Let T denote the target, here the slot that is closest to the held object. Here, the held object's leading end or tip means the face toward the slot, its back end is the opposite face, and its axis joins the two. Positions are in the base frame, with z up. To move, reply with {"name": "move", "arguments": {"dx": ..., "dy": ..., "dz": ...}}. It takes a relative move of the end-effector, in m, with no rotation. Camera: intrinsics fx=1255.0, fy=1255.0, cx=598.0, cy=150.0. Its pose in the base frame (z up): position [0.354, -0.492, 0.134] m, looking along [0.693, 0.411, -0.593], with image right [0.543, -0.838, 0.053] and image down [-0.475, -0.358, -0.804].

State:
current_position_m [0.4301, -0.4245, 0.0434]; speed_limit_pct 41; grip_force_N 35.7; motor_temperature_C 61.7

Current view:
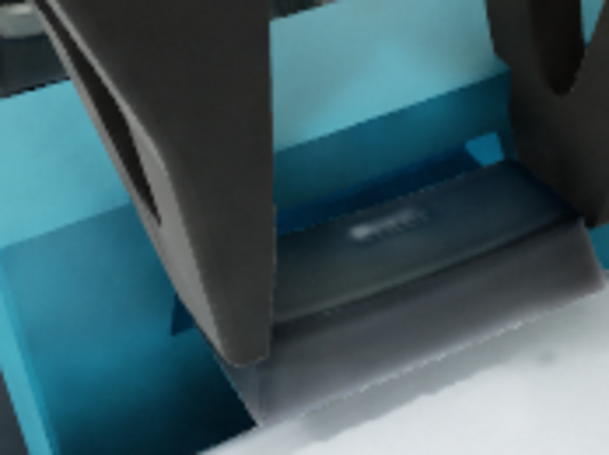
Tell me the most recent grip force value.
35.7 N
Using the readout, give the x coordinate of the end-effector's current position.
0.4301 m
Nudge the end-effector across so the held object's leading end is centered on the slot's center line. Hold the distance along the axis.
{"name": "move", "arguments": {"dx": -0.0014, "dy": 0.0005, "dz": 0.0003}}
